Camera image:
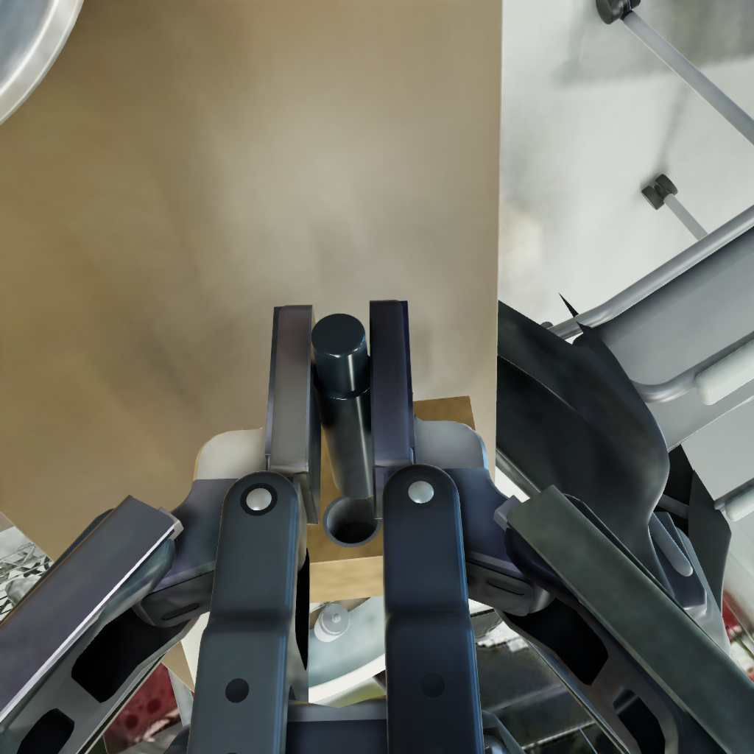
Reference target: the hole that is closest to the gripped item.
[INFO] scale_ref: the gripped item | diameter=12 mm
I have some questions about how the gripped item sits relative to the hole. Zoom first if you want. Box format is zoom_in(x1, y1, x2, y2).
zoom_in(240, 310, 530, 600)
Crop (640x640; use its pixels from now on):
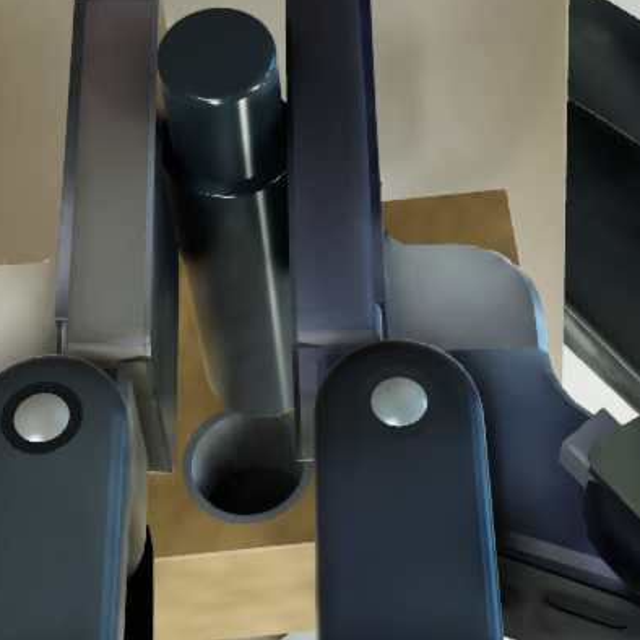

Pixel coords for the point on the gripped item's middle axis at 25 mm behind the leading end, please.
(244, 243)

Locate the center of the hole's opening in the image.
(248, 462)

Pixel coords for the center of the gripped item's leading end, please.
(263, 366)

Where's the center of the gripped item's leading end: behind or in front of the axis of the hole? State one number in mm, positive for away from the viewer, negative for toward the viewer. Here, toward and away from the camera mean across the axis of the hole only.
-5.3

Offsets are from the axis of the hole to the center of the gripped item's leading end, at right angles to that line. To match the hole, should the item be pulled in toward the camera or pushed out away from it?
Pushed out

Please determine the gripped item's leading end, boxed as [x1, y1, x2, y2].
[206, 315, 320, 418]

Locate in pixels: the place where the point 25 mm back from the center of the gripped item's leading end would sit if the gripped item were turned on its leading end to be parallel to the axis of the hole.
(242, 229)

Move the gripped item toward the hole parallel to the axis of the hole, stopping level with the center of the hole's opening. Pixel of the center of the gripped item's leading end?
(284, 497)

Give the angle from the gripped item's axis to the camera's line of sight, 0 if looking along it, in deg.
27.1

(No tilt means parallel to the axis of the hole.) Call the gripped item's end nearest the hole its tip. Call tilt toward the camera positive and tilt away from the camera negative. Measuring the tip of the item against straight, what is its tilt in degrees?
-3.5°

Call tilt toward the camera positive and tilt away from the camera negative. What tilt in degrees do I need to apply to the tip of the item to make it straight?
+3.5°

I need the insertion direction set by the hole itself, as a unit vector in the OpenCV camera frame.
[0.06, 0.60, 0.80]
